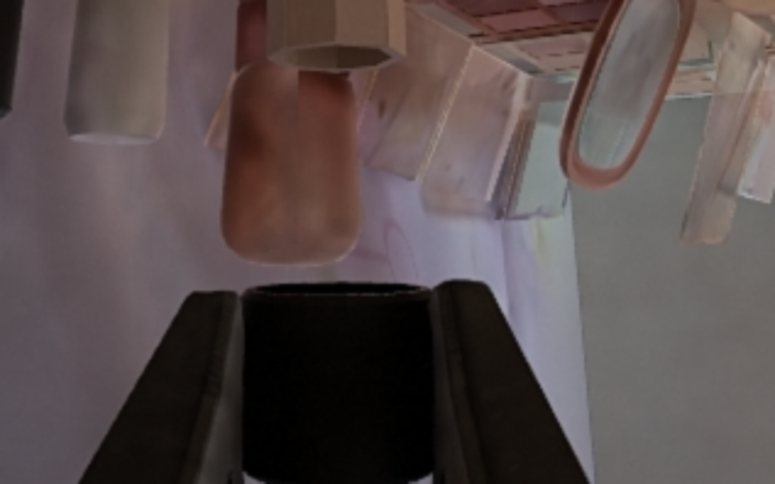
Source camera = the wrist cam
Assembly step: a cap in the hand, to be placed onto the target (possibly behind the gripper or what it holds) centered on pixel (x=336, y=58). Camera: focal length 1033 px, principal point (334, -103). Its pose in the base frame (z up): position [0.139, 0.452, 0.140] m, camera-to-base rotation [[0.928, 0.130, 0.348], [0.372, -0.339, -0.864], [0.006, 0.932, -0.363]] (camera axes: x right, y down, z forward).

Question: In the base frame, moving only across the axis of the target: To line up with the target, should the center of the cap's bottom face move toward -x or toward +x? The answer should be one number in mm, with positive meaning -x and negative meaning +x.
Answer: -1

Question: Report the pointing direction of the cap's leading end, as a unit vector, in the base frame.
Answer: [-0.03, 0.07, -1.00]

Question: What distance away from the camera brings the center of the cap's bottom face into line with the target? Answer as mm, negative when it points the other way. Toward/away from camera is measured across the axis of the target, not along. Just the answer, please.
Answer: 2

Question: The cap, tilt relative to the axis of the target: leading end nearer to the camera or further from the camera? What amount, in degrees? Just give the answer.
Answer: 5° nearer

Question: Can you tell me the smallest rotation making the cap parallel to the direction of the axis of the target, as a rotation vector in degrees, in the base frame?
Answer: [-4, -2, 0]

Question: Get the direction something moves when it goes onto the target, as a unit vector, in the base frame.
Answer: [0.00, 0.00, -1.00]

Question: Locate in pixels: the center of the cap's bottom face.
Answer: (337, 288)

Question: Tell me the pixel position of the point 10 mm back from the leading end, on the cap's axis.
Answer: (338, 397)

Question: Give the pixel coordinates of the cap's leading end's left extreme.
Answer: (239, 288)

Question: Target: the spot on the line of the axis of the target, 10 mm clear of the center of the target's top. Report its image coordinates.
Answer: (336, 150)

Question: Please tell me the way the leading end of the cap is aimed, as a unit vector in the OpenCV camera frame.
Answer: [-0.01, -0.96, 0.29]

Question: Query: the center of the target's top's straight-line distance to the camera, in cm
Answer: 11.5 cm

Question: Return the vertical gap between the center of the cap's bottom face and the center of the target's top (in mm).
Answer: 24

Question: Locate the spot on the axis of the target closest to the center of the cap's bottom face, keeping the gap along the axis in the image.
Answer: (337, 288)

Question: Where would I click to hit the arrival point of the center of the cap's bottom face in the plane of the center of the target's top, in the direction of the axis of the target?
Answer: (336, 55)
